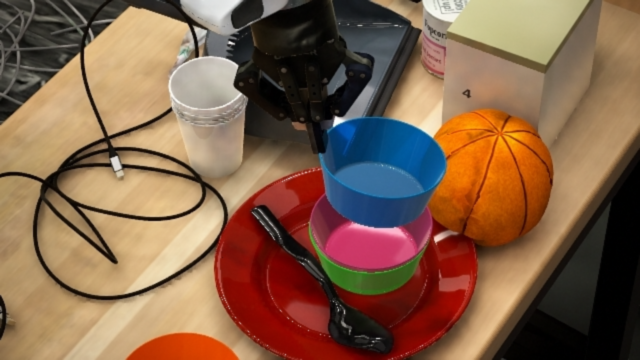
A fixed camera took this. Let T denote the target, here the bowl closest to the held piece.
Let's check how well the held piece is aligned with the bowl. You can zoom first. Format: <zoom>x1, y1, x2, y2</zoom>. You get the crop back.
<zoom>270, 120, 490, 340</zoom>
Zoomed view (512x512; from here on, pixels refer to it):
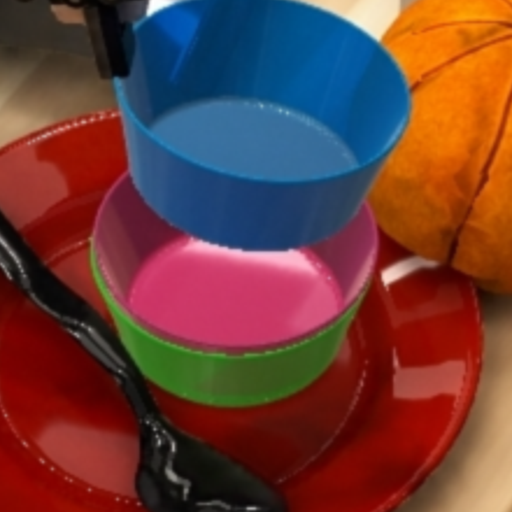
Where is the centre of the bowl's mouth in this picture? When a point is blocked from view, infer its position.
(236, 238)
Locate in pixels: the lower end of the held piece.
(246, 176)
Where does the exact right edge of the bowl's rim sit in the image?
(375, 239)
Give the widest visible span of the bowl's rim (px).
276
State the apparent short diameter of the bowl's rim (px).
206
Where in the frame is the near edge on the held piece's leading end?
(248, 254)
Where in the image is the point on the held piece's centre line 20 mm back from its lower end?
(253, 139)
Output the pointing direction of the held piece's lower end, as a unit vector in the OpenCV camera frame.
[-0.11, 0.77, 0.63]
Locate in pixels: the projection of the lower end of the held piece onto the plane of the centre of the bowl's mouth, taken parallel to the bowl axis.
(246, 258)
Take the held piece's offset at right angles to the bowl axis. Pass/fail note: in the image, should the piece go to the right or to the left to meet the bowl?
To the left
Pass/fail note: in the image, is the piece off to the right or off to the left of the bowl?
Off to the right
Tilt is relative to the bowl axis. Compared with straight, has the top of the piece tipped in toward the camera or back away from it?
It has tipped 8 degrees back away from the camera.
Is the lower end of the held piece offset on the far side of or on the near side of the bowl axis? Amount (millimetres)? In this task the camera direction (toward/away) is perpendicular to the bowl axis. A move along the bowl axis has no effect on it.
11 mm to the near side
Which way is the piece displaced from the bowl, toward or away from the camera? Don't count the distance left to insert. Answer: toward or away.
toward
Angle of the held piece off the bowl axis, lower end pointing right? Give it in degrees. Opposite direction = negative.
-7
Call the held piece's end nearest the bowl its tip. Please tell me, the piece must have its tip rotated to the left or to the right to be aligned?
To the right.
